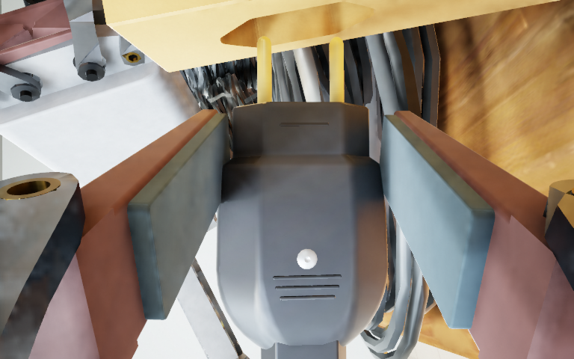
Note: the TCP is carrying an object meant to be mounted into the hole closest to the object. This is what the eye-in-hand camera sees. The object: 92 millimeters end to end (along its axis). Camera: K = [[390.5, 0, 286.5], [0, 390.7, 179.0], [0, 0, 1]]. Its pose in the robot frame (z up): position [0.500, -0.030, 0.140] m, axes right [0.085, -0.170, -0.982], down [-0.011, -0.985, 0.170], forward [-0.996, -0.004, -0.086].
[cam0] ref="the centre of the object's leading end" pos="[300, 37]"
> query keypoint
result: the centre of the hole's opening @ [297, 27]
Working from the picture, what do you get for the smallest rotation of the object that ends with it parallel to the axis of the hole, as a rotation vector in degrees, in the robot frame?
[9, 0, 1]
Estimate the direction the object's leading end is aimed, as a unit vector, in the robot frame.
[0.01, 0.99, -0.16]
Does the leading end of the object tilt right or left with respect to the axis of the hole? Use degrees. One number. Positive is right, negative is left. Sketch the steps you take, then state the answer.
Leading end at [300, 37]
50 mm back along its center line: [302, 228]
If it were straight, that would be at [332, 225]
The difference has a component of 30.5 px left
At about 3.81 px/mm, that's 30.5 / 3.81 = 8.0 mm
Its back end leans asin(8.0 / 50) = 9° that way, so its leading end points right
Answer: 9
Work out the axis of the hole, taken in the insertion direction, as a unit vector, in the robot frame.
[0.00, 1.00, 0.00]
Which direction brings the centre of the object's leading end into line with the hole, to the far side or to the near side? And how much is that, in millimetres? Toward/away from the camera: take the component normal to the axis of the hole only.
0.4 mm to the far side
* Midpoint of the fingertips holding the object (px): [304, 147]
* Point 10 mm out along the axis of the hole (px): [303, 64]
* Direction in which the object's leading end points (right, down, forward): [-0.01, -1.00, 0.00]
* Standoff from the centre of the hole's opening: 3.0 mm
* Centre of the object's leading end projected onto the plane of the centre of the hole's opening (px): [298, 26]
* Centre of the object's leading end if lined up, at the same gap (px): [299, 38]
